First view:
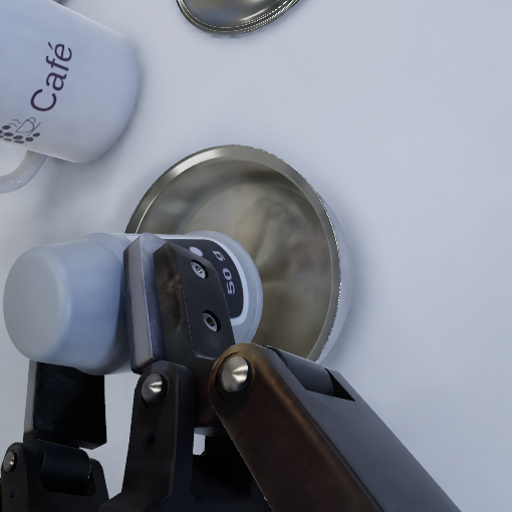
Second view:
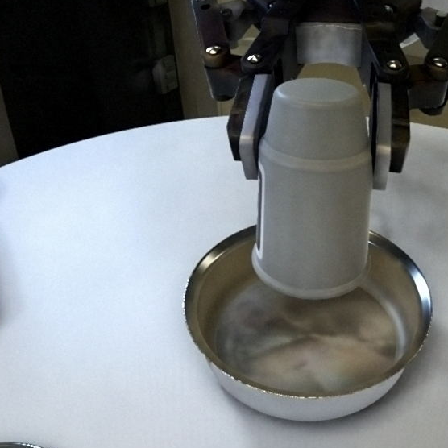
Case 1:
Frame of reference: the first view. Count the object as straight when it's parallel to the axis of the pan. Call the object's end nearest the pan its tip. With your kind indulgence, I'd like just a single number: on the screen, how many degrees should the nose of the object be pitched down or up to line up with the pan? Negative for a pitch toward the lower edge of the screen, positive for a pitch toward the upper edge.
-2.2°
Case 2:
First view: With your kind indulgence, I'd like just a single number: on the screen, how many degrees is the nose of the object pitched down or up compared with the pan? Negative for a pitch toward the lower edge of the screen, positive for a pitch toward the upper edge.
+2.2°
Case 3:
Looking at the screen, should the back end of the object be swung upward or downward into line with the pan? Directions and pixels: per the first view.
upward
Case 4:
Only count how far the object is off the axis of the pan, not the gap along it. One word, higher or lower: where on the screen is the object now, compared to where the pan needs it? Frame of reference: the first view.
lower
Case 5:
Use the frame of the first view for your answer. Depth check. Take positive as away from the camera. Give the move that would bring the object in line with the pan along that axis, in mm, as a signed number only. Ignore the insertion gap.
+4.7
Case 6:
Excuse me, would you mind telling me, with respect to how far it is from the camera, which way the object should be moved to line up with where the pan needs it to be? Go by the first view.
Farther from the camera
